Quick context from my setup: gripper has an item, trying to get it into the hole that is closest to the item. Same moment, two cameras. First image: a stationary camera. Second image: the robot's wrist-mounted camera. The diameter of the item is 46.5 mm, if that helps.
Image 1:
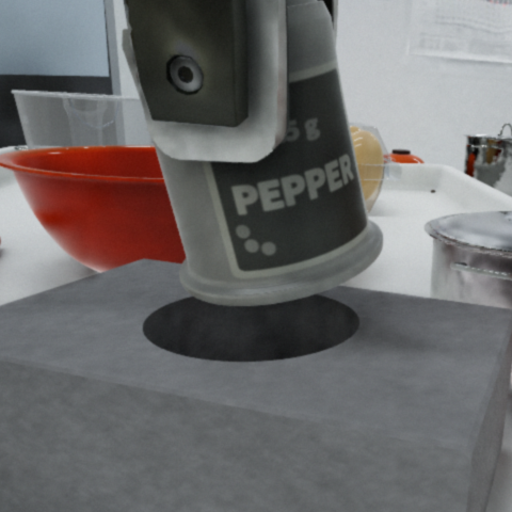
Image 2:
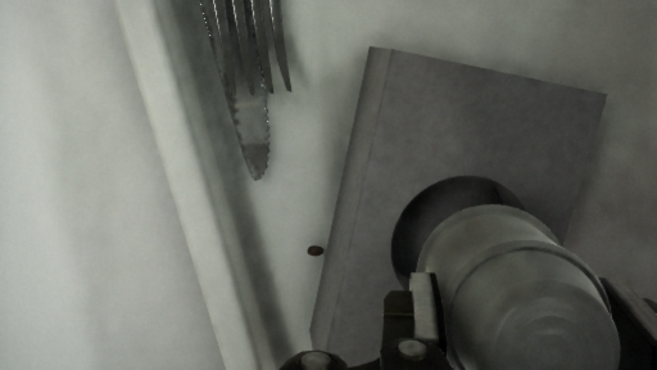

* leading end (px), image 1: (285, 259)
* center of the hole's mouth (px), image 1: (255, 319)
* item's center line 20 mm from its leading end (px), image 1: (264, 174)
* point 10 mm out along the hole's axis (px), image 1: (254, 277)
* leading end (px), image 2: (490, 277)
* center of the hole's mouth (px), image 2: (462, 246)
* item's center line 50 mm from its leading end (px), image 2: (526, 325)
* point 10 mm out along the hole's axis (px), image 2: (472, 256)
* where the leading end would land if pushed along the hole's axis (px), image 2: (475, 262)
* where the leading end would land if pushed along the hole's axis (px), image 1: (285, 314)
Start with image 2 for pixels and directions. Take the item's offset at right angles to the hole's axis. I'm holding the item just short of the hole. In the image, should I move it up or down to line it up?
up
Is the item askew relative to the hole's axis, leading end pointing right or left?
right
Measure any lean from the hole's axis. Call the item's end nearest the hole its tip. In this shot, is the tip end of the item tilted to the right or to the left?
It's tilted to the right.
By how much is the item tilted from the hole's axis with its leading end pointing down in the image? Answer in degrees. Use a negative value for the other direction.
9
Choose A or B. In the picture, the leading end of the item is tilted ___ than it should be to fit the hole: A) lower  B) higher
A
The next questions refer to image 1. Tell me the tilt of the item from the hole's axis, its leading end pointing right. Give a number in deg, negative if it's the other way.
12
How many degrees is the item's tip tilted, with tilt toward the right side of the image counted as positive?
12°
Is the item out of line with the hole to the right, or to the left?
right
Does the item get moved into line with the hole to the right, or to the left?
left
